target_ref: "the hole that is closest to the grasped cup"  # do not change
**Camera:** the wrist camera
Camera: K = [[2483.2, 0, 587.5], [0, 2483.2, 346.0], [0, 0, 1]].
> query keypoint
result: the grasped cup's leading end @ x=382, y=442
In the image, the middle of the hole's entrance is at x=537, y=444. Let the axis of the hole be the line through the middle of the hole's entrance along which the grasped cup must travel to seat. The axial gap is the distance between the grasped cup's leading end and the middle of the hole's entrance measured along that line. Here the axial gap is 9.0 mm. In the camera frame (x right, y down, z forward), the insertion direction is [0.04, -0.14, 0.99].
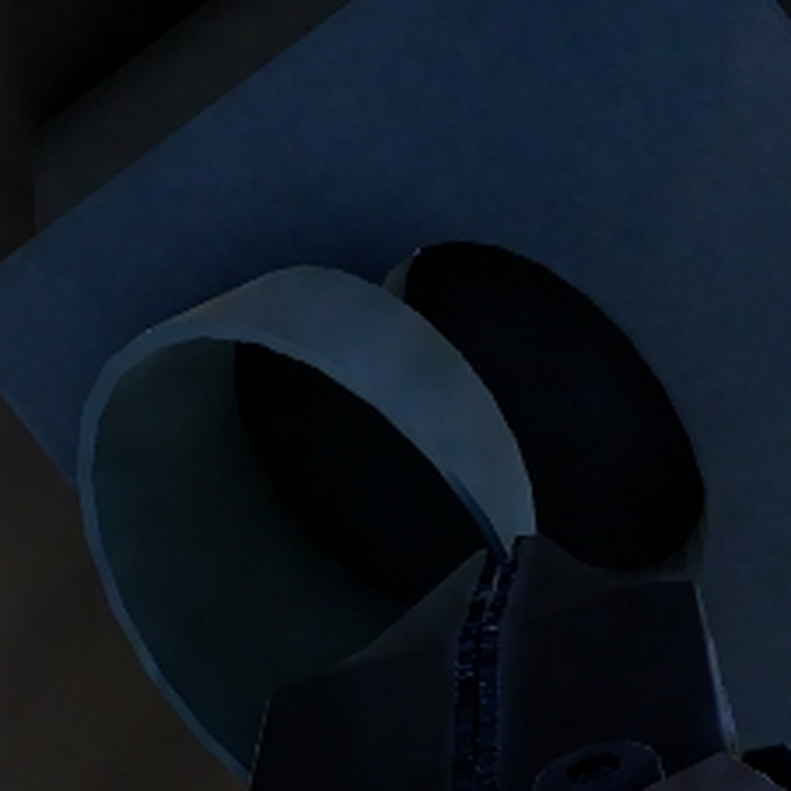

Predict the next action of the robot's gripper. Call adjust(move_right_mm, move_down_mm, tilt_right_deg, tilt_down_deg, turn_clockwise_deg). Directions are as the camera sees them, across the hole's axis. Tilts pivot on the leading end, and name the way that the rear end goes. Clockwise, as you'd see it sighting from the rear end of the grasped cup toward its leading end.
adjust(13.1, 1.7, -2, -3, 0)
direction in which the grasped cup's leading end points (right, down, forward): [0.02, -0.20, 0.98]
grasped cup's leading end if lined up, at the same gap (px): x=531, y=462
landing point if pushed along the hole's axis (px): x=395, y=425
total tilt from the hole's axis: 4°
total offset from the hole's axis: 13.2 mm
